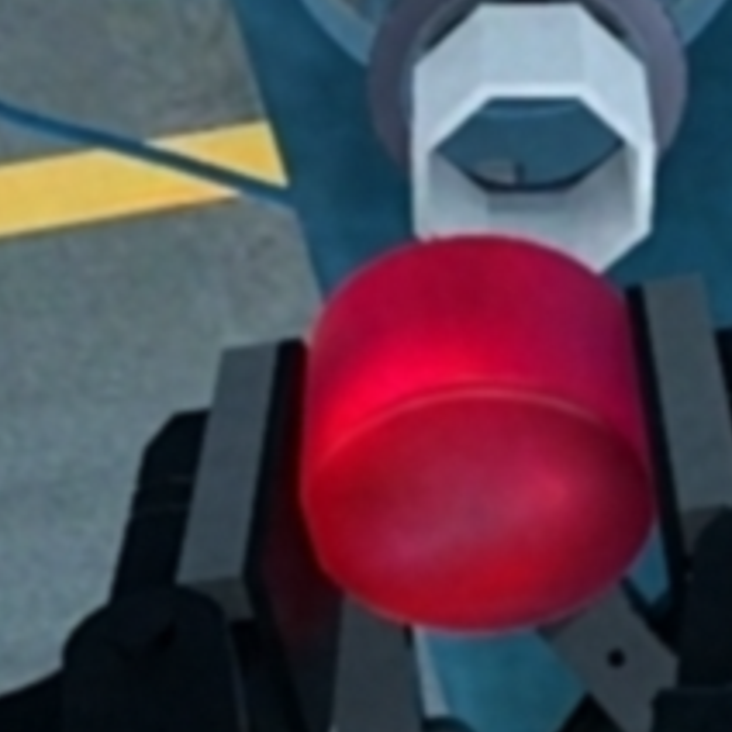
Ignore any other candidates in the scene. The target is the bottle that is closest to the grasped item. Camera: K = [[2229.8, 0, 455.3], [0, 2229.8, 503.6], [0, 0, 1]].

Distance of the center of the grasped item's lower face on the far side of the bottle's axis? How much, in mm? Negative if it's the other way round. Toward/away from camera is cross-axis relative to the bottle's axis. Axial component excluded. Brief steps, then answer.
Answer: Leading end at (475, 371), bottle at (532, 190)
Gap along the axis ≈ 23.1 mm
Pushed straight on, it lands at (473, 231)
Its miss has a component of 39.5 px away from the camera
Scale that way ≈ 8.95 px/mm
Offset = 39.5 / 8.95 = 4.4 mm
Answer: 4.4
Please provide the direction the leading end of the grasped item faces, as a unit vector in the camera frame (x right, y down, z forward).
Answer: [-0.01, -0.68, 0.73]
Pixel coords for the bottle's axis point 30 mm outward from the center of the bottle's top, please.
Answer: (542, 373)
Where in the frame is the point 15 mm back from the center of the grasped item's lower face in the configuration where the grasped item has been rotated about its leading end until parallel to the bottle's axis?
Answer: (476, 475)
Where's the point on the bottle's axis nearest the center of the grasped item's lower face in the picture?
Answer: (539, 327)
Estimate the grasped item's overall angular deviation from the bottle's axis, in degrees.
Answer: 4°
